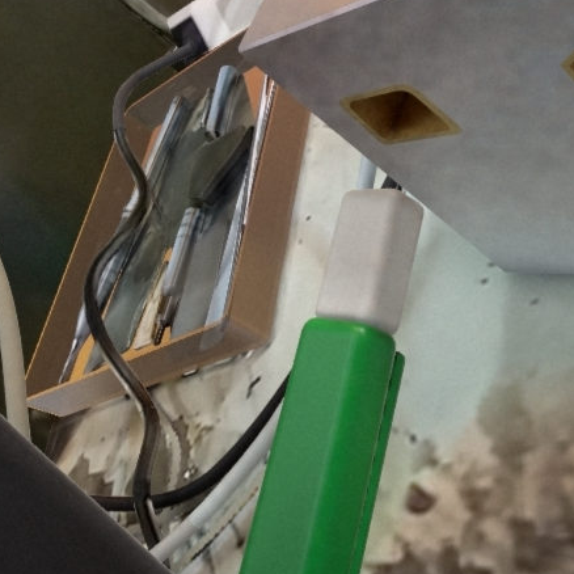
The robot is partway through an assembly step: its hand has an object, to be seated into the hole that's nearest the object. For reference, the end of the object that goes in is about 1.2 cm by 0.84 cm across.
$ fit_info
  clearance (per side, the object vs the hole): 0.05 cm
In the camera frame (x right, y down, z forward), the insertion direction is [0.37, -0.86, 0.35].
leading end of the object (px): [385, 195]
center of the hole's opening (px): [396, 116]
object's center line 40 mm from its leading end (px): [309, 519]
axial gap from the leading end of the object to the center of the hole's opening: 12.0 mm
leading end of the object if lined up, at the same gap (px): [365, 191]
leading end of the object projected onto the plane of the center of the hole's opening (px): [416, 119]
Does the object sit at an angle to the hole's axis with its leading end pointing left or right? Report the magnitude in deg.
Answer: left, 8.6°
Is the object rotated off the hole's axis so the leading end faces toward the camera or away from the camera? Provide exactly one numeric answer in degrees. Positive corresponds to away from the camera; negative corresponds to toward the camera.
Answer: -6.4
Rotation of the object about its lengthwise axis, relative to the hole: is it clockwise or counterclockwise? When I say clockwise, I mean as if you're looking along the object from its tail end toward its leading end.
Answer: clockwise
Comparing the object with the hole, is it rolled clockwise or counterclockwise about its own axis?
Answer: clockwise
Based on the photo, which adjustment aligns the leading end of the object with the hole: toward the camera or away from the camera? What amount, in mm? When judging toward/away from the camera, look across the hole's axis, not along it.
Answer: away, 1.3 mm
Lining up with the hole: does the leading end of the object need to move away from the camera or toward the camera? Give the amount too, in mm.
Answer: away, 1.3 mm
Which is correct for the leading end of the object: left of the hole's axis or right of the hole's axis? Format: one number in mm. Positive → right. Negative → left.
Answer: 2.6
